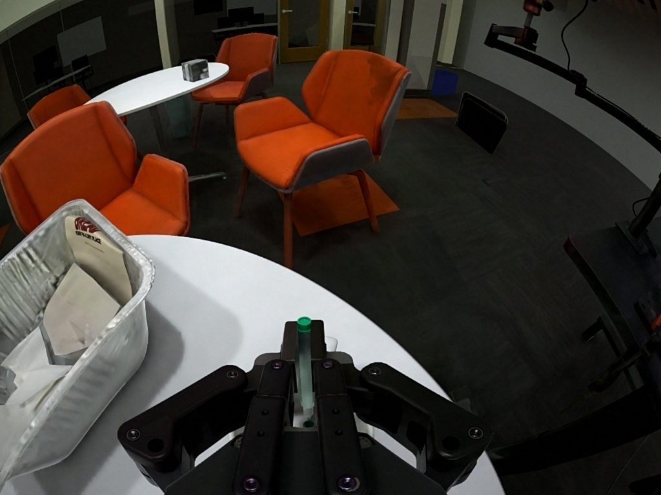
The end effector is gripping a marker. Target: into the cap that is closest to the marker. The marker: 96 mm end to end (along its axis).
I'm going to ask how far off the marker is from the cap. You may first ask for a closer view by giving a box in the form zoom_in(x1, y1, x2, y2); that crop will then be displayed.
zoom_in(250, 360, 350, 460)
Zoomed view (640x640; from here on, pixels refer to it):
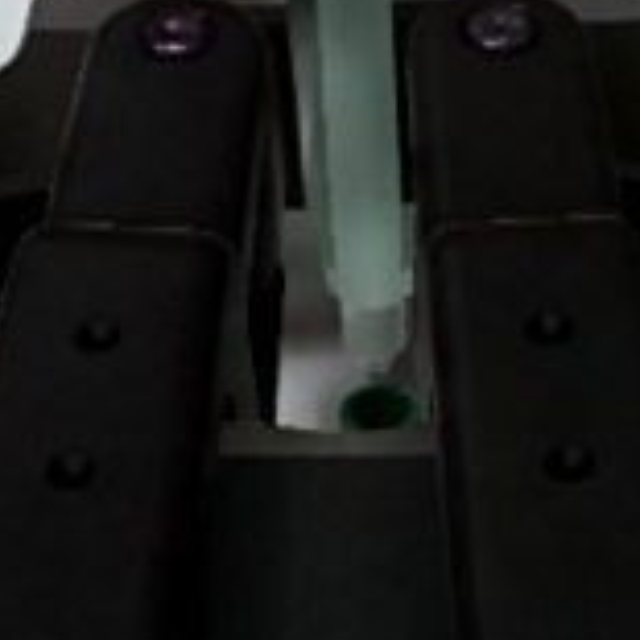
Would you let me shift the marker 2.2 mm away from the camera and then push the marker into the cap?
Not yet. Swing the marker's rear end 8 degrees away from the camera, pivoting on its leading end. Then make that move, and push it straight in.
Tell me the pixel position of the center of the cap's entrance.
[380, 411]
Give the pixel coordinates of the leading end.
[377, 377]
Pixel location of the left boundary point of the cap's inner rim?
[350, 412]
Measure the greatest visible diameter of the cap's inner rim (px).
59
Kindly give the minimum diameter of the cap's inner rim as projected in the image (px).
42
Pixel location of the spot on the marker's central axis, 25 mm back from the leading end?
[369, 255]
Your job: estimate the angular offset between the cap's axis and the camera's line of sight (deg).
40
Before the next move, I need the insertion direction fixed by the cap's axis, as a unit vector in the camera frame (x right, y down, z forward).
[-0.01, 0.97, 0.25]
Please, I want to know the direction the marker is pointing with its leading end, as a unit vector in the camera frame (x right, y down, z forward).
[-0.02, 0.92, 0.39]
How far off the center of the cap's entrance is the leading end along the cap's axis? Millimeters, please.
9.1 mm
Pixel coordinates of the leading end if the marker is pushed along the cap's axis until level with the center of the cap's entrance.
[379, 424]
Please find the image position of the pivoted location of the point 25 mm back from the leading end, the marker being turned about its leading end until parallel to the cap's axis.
[370, 232]
